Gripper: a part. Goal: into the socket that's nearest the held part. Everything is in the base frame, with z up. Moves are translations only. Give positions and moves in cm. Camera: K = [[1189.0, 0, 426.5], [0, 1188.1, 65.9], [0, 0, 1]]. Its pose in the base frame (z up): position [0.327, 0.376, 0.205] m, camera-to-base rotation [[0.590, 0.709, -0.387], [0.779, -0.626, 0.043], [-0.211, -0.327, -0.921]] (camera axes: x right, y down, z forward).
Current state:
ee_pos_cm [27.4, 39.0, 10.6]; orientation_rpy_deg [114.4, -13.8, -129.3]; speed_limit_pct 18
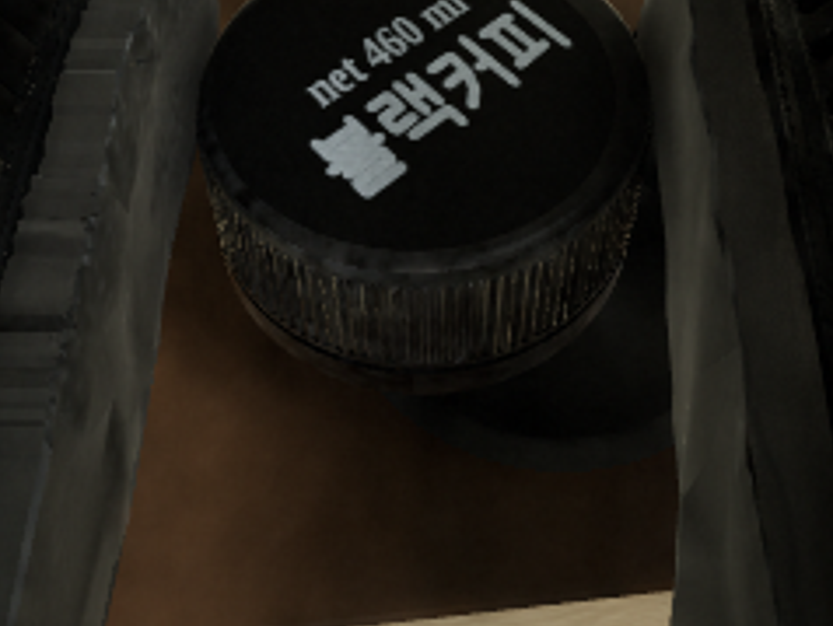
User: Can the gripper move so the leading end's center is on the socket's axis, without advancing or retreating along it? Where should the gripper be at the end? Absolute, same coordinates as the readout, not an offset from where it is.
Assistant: [28.2, 40.0, 10.3]

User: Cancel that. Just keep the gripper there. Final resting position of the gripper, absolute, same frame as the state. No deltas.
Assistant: [27.4, 39.0, 10.6]
